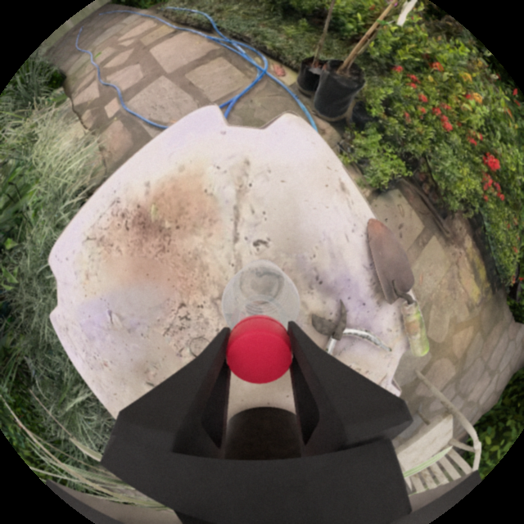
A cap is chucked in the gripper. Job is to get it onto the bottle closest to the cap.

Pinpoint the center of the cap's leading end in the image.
[259, 341]
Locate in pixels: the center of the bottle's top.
[259, 330]
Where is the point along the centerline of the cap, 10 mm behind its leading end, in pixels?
[259, 351]
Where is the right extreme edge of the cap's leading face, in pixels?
[289, 342]
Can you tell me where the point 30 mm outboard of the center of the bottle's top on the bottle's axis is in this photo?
[258, 356]
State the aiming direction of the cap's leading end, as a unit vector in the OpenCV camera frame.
[-0.01, -0.13, 0.99]
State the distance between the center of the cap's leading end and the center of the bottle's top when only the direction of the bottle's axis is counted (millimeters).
3
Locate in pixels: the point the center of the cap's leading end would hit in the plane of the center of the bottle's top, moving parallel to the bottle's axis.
[259, 339]
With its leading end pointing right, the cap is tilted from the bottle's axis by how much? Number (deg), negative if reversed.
-1
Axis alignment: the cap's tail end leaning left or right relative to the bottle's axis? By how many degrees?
1 degree right
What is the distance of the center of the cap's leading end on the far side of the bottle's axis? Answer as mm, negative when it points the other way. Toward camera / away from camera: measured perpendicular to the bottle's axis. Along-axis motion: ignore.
5
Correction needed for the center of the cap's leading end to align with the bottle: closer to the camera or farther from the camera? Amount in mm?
5 mm closer
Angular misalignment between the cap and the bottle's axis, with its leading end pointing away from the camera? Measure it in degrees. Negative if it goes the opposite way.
-5
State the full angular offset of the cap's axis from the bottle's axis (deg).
5
